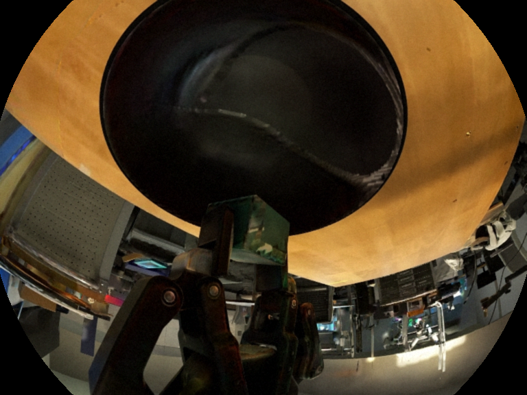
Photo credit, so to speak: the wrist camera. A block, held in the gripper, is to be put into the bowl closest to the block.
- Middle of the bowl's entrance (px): (242, 166)
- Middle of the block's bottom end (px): (249, 212)
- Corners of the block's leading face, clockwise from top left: (207, 202), (256, 193), (291, 222), (244, 225)
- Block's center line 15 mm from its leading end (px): (243, 235)
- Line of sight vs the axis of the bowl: 45°
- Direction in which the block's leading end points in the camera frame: [0.18, -0.87, 0.46]
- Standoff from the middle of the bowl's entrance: 6.4 mm
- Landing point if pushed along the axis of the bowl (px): (250, 204)
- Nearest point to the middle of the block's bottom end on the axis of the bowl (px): (240, 175)
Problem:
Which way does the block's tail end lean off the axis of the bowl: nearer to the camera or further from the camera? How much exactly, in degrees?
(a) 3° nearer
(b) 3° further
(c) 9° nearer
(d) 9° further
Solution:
d
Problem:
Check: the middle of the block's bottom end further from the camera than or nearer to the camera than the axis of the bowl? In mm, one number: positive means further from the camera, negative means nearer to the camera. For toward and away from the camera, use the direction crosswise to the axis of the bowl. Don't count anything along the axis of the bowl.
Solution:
33.4
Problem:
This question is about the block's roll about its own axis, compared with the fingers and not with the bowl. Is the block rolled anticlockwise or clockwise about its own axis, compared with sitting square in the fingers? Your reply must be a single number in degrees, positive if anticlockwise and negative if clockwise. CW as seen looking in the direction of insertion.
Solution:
-8
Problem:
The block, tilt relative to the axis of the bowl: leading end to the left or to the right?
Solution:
Right
